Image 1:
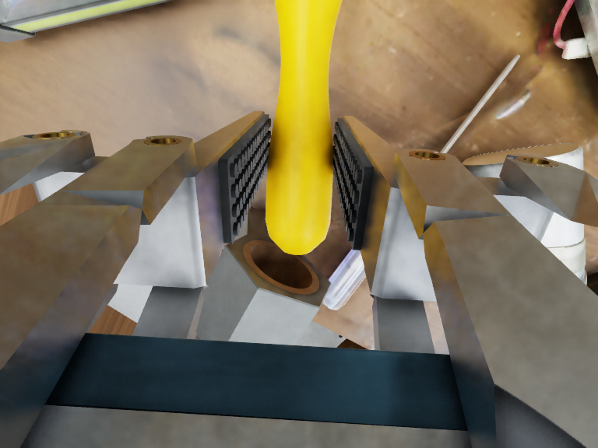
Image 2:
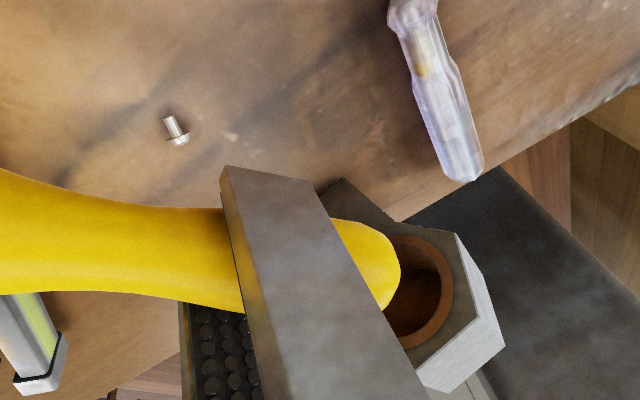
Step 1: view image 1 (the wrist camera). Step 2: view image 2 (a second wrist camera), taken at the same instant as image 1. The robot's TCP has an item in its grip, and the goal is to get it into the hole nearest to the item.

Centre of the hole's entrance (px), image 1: (282, 265)
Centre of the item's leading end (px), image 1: (296, 248)
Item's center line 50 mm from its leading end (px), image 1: (300, 134)
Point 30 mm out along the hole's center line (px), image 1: (313, 210)
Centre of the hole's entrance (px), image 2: (393, 287)
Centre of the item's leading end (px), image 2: (384, 272)
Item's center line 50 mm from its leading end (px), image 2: (230, 258)
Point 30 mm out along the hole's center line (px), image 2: (349, 253)
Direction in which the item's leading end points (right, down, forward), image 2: [0.85, 0.18, 0.50]
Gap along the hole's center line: 10.6 mm
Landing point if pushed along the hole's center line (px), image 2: (397, 283)
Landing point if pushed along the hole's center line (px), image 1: (286, 266)
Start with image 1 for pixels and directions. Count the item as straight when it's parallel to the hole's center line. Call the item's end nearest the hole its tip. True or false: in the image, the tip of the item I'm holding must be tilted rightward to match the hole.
False
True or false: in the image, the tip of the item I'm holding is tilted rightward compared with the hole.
True
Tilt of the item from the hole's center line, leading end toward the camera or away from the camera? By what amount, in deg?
Away, 6.5 deg
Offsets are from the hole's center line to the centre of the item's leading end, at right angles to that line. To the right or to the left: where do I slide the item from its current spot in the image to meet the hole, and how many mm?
To the left, 1.8 mm
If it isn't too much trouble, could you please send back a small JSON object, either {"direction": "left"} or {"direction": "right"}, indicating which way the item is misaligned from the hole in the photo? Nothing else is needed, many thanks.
{"direction": "right"}
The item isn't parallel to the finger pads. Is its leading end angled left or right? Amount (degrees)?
Right, 1.0 deg
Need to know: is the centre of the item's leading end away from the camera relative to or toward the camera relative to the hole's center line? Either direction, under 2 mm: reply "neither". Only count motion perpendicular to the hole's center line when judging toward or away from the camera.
neither
